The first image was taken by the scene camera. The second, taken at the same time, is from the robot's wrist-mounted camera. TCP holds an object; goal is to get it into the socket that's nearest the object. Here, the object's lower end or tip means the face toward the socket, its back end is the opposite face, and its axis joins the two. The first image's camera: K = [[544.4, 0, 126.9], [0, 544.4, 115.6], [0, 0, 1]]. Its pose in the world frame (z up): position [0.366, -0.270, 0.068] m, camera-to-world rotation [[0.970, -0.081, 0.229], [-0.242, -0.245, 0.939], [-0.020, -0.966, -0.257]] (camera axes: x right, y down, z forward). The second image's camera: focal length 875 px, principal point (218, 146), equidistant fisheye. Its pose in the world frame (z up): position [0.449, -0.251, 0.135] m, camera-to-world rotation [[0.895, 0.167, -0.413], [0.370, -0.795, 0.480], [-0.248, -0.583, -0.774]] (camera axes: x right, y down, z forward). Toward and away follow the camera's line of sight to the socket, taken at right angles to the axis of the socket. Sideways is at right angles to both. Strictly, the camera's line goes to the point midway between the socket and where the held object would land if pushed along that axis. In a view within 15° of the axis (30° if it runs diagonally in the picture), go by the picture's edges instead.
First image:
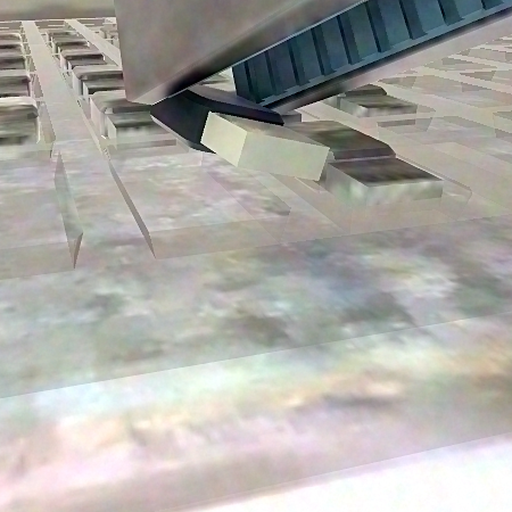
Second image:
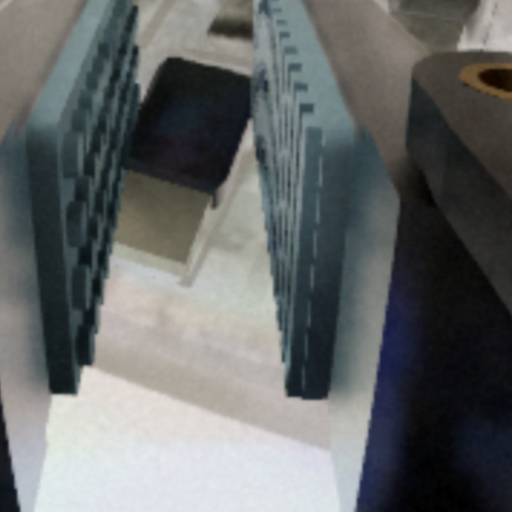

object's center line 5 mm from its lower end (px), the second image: (178, 155)
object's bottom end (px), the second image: (179, 175)
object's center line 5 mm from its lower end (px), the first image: (230, 116)
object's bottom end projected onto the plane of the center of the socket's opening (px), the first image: (219, 180)
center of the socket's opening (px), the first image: (183, 174)
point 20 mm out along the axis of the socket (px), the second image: (129, 74)
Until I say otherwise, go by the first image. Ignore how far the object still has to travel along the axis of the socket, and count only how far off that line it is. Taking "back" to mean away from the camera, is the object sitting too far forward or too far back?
too far forward
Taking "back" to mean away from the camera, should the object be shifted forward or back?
back
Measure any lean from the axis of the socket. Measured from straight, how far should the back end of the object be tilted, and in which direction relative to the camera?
6.8°, toward the camera
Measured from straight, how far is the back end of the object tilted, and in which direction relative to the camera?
6.8°, away from the camera
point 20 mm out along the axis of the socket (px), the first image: (183, 43)
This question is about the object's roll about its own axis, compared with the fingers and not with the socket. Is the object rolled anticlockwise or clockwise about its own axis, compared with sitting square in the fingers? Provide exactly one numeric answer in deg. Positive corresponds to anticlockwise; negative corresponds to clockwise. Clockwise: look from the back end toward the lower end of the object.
-18.3
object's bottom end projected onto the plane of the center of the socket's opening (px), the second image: (189, 195)
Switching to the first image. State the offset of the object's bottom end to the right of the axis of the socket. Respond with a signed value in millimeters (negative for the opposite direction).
5.5
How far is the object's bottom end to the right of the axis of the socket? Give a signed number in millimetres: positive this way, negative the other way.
5.5
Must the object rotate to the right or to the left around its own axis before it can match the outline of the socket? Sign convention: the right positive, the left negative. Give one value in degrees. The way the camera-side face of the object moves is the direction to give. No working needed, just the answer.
-5.6
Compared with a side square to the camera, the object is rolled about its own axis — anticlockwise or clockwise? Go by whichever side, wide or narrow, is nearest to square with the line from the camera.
anticlockwise
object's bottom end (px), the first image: (220, 149)
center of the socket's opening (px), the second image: (174, 165)
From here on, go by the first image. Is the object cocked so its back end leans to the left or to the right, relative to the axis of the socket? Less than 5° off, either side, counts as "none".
right
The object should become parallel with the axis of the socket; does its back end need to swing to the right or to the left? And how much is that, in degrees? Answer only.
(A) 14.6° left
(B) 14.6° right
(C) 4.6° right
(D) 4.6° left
A
